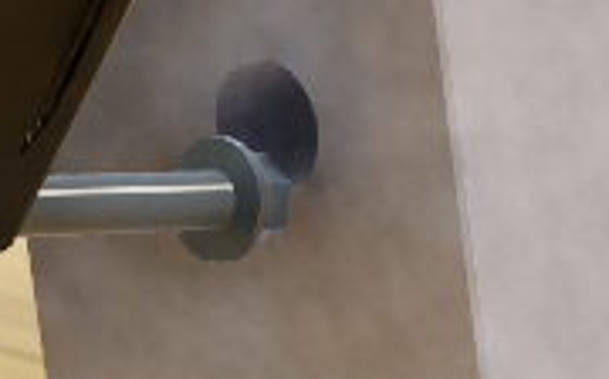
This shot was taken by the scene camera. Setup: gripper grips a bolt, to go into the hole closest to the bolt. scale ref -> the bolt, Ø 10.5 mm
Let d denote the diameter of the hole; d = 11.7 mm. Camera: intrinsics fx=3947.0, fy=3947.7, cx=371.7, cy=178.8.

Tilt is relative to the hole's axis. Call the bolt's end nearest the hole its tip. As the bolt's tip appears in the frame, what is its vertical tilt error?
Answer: Tip tilted down

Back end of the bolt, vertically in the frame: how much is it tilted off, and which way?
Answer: 11°, up

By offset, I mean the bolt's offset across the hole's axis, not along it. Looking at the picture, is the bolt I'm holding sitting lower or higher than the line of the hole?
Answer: lower

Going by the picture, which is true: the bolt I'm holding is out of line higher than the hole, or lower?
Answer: lower

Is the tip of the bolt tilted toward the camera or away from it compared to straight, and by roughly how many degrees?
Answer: Away from the camera, 2°
